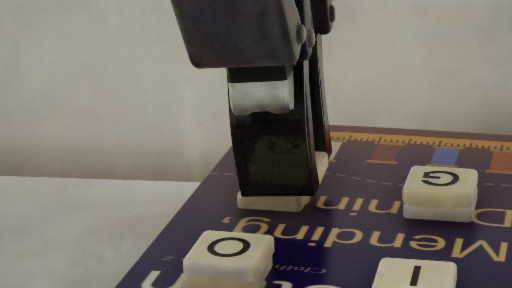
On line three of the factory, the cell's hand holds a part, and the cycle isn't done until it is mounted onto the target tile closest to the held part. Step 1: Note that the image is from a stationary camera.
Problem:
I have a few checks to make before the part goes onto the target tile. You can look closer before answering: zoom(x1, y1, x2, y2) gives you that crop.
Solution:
zoom(220, 90, 410, 280)
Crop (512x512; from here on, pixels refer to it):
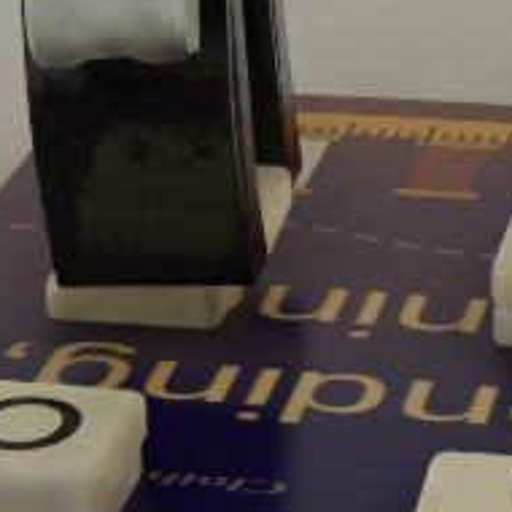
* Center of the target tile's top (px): [149, 253]
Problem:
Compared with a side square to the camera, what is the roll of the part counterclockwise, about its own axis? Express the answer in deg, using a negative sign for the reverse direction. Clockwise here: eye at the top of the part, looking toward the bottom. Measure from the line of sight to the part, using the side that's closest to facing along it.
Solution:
-12
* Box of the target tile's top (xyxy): [40, 216, 255, 293]
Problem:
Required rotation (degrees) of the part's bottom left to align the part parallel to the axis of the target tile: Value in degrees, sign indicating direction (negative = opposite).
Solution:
0
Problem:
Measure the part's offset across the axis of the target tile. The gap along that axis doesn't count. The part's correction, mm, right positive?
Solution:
-4.8 mm
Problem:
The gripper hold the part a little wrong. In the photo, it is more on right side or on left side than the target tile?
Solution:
Right side
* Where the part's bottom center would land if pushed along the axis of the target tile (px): [193, 252]
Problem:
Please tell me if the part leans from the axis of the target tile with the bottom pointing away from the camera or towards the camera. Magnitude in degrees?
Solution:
0°
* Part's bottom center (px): [192, 229]
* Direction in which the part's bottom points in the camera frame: [0.05, 0.94, 0.34]
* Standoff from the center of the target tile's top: 2.7 mm
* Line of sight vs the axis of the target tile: 68°
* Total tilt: 0°
